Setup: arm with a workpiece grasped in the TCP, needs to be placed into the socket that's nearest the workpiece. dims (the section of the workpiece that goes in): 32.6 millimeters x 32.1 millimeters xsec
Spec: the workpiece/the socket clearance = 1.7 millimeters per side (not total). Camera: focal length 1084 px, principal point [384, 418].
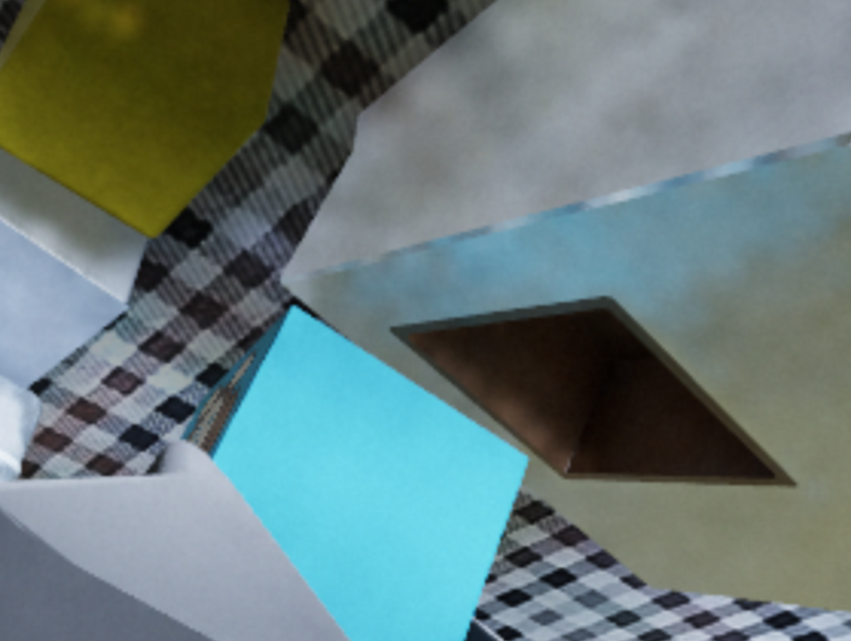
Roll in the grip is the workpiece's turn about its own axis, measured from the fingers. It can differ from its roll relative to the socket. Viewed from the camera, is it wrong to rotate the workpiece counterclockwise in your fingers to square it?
Yes
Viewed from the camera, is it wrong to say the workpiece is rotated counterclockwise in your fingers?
No
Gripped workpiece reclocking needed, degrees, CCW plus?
-6°
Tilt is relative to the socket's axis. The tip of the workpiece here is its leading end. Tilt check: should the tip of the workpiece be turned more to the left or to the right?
right
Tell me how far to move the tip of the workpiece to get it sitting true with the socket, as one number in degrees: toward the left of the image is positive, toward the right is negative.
-2°
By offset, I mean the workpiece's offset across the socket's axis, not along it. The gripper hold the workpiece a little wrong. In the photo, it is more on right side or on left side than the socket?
Left side
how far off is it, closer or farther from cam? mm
closer, 2.6 mm
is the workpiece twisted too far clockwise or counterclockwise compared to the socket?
counterclockwise
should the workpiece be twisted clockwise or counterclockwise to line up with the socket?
clockwise
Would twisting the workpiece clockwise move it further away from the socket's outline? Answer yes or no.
No
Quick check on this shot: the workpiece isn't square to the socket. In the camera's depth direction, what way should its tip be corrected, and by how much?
Toward the camera, 9°
